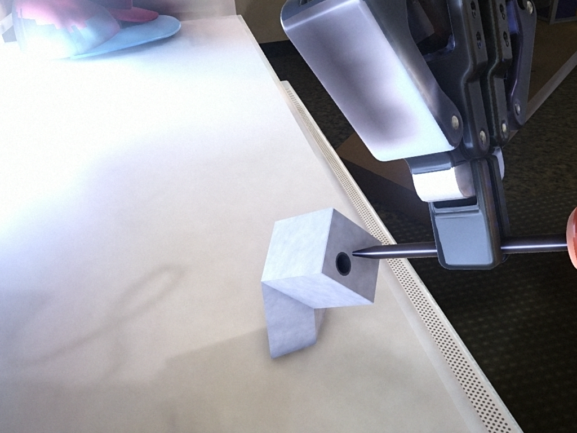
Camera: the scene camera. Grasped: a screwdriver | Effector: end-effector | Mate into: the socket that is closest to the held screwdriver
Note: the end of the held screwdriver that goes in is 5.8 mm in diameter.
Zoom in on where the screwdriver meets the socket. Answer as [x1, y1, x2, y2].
[300, 210, 400, 310]
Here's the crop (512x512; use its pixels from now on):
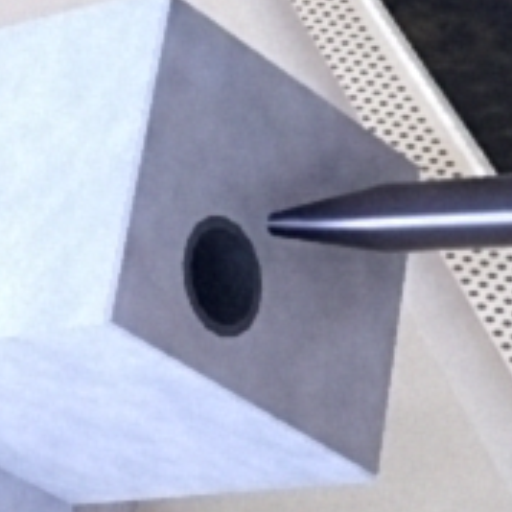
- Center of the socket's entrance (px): (222, 276)
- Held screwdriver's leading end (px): (274, 224)
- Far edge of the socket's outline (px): (253, 271)
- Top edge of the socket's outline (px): (214, 226)
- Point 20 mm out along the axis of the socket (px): (420, 246)
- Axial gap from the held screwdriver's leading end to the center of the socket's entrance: 1 mm
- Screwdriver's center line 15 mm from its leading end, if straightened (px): (420, 200)
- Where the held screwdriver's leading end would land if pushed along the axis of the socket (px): (261, 226)
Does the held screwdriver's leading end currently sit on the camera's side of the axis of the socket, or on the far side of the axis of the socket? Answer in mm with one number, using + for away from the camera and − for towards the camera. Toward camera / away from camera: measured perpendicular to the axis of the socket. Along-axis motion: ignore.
+6
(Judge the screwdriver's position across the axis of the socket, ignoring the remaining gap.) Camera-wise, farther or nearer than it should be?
Farther
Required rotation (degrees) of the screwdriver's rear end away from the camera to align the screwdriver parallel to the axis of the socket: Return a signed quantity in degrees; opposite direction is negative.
+0.7
